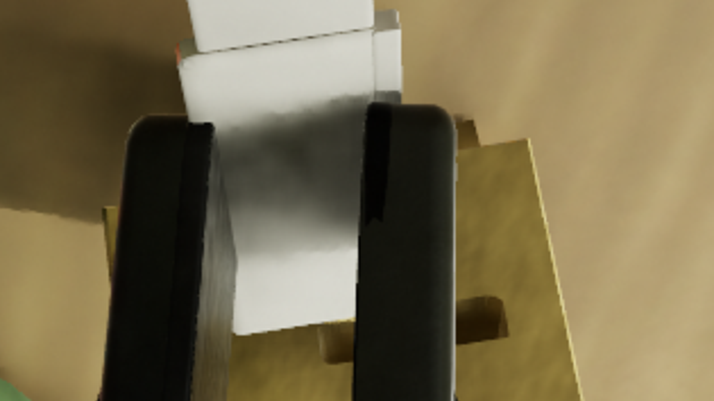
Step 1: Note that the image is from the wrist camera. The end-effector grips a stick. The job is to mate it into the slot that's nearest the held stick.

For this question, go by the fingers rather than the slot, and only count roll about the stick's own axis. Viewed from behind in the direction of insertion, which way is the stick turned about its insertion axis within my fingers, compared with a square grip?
Anticlockwise

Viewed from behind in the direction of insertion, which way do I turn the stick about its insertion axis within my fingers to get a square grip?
Clockwise

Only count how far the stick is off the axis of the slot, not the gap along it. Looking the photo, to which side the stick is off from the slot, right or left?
Left

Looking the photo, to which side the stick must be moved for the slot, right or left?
Right

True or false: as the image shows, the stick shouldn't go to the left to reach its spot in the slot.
True

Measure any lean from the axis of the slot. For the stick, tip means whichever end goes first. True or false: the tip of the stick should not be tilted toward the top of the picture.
False
